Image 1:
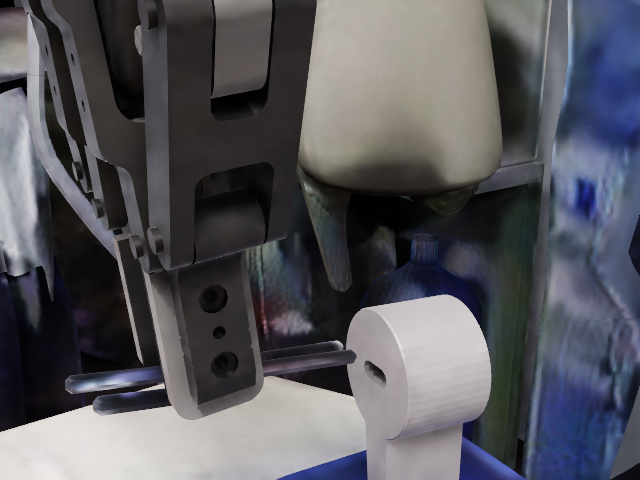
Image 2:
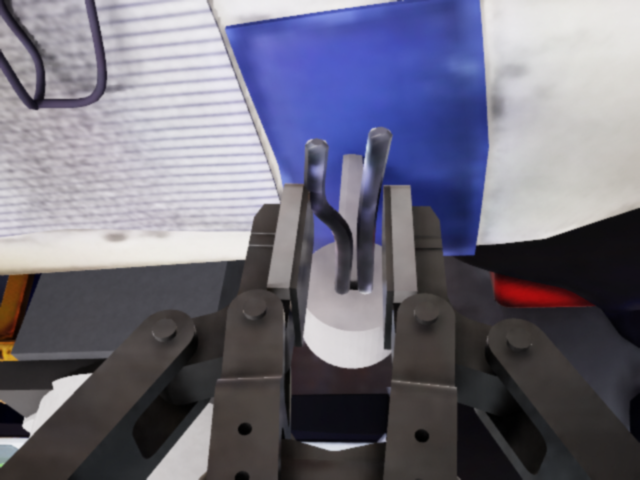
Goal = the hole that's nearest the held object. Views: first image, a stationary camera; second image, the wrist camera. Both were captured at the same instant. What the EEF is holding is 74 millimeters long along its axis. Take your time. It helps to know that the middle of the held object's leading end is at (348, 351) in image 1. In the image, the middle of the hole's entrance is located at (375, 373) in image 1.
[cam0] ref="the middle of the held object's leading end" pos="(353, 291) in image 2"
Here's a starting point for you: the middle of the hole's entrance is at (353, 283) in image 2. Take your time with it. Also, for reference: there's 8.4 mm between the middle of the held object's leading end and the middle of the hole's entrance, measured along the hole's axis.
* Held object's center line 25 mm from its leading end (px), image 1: (262, 363)
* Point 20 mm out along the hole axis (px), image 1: (309, 387)
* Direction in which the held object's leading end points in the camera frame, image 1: [0.91, -0.08, 0.41]
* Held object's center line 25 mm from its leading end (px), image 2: (356, 248)
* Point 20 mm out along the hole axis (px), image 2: (355, 248)
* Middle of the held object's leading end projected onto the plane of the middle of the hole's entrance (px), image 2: (352, 305)
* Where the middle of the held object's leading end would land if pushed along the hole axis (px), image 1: (375, 346)

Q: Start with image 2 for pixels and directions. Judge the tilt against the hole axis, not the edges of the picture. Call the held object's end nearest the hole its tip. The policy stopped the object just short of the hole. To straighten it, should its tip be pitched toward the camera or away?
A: Its tip should be pitched toward the camera.

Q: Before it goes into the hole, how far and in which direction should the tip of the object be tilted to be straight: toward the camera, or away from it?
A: 2° toward the camera

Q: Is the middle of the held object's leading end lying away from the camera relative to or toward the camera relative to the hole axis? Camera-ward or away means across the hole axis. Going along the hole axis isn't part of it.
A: Toward

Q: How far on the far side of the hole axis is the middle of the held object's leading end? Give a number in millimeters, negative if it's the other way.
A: -8

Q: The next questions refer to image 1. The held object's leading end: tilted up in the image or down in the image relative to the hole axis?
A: Down
